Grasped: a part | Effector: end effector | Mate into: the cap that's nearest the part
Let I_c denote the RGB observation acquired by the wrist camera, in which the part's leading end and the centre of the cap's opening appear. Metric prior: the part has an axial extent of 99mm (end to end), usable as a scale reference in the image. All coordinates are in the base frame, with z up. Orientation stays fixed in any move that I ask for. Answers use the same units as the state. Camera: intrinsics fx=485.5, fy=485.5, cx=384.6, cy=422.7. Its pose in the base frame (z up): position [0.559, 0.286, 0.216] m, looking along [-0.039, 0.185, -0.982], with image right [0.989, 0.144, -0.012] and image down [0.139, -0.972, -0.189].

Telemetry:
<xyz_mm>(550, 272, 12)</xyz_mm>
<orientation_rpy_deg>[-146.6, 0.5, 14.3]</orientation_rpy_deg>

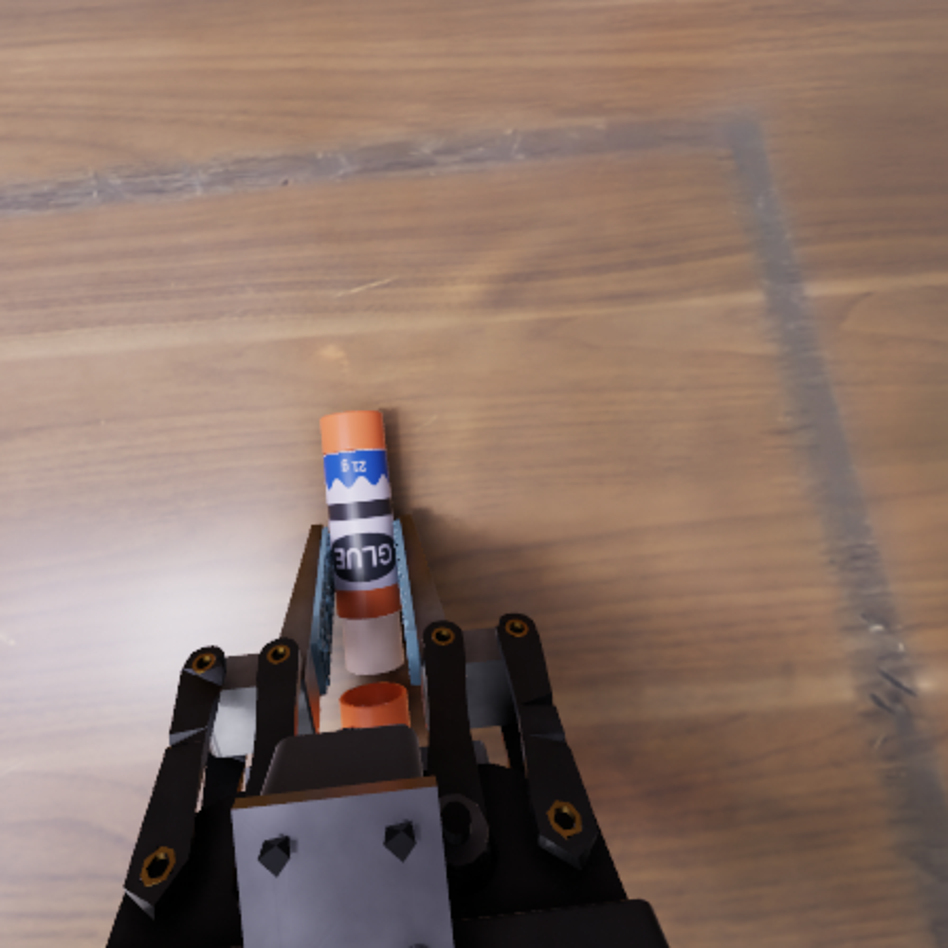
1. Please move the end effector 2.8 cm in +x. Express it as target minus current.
(28, 0, 0)
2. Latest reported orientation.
[-146.6, 0.5, 14.3]
